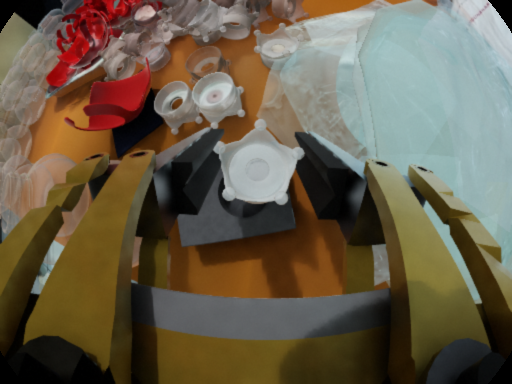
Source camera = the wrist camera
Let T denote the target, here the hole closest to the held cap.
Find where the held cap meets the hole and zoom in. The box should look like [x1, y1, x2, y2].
[180, 120, 320, 260]
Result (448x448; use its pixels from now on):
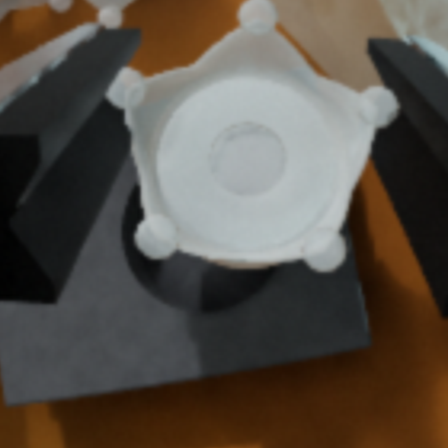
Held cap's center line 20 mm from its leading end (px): (248,150)
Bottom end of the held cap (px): (247,180)

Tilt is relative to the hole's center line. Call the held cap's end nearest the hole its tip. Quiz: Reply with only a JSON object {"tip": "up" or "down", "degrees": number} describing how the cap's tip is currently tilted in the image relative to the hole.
{"tip": "down", "degrees": 4}
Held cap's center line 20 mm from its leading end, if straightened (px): (230,157)

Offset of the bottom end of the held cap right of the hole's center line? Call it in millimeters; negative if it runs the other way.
+12

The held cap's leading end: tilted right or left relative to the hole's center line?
Left

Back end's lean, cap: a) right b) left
a
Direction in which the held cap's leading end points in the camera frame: [-0.01, 0.21, 0.98]
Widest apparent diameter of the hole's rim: 169 px
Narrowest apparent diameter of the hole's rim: 163 px
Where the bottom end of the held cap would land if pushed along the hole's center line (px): (254,189)
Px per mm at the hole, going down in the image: 4.3

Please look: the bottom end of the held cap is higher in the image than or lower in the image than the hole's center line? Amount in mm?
8 mm higher

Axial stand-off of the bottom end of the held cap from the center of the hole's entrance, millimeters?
Can't tell exactly at this size: probably 5 to 21 mm. A closer look would help.
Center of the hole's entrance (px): (202,227)
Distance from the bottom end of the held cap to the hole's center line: 15 mm
